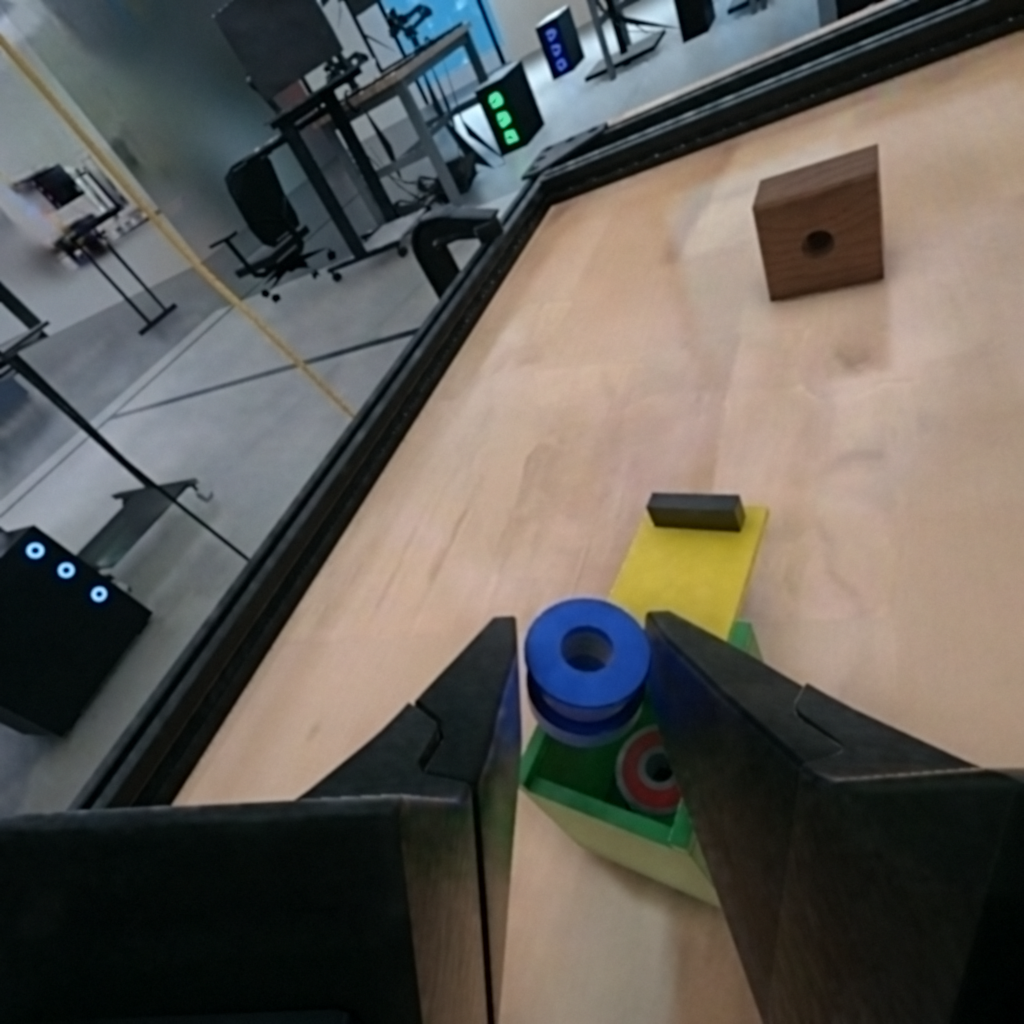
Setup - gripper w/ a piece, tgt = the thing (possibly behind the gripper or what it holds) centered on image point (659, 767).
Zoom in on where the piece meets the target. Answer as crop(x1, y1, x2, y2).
crop(530, 590, 800, 860)
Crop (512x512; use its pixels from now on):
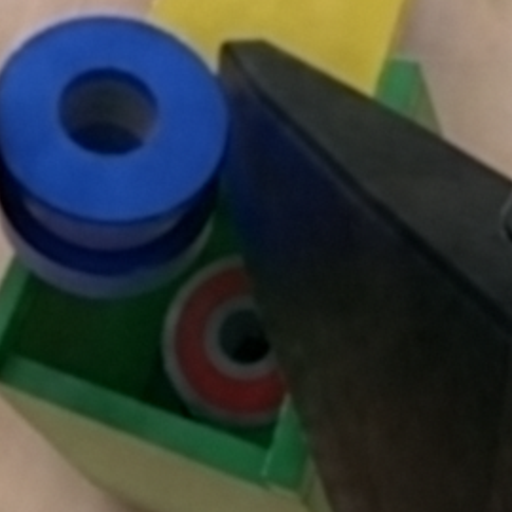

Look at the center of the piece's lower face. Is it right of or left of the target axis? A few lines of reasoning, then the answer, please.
Lower end at [102, 192], target at [245, 336]
Gap along the axis ≈ 32.2 mm
Pushed straight on, it lands at [208, 340]
Its miss has a component of 37.4 px left
Scale that way ≈ 9.19 px/mm
Offset = 37.4 / 9.19 = 4.1 mm
Final answer: left

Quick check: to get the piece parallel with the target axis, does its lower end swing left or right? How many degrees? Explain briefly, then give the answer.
Lower end at [102, 192]
10 mm back along its center line: [106, 135]
If it were straight, that would be at [61, 134]
The difference has a component of 42.5 px right
At about 11.25 px/mm, that's 42.5 / 11.25 = 3.8 mm
Its back end leans asin(3.8 / 10) = 22° that way, so its lower end points left
Final answer: right, 22 degrees
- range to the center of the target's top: 13.8 cm
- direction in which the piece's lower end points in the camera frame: [0.05, 0.69, 0.72]
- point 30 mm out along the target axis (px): [153, 196]
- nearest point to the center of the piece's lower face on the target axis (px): [145, 184]
